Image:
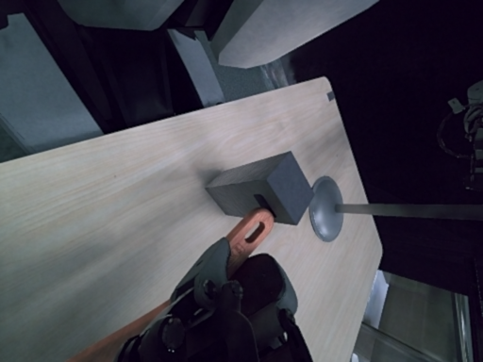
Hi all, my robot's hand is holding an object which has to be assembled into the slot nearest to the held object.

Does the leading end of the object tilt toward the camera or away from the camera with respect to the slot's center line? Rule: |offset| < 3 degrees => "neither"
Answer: Toward
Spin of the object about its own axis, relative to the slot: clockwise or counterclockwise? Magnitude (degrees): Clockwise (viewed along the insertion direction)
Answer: Clockwise, 2 degrees
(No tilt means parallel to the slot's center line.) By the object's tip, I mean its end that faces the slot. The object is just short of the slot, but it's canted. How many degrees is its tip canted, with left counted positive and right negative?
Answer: -6°
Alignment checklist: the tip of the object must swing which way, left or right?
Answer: left
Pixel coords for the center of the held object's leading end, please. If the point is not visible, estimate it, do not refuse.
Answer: (269, 211)
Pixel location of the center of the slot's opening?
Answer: (264, 206)
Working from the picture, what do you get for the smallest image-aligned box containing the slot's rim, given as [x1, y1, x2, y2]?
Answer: [253, 193, 276, 217]
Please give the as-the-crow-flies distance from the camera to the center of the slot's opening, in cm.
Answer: 14.3 cm
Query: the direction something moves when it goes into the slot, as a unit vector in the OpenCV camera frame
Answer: [0.61, -0.62, 0.50]
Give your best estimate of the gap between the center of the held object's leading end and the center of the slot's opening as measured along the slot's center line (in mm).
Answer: 1.9 mm
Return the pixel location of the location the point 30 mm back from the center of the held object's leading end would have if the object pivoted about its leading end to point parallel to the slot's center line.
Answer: (248, 240)
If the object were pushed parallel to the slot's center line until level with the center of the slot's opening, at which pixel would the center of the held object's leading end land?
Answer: (270, 210)
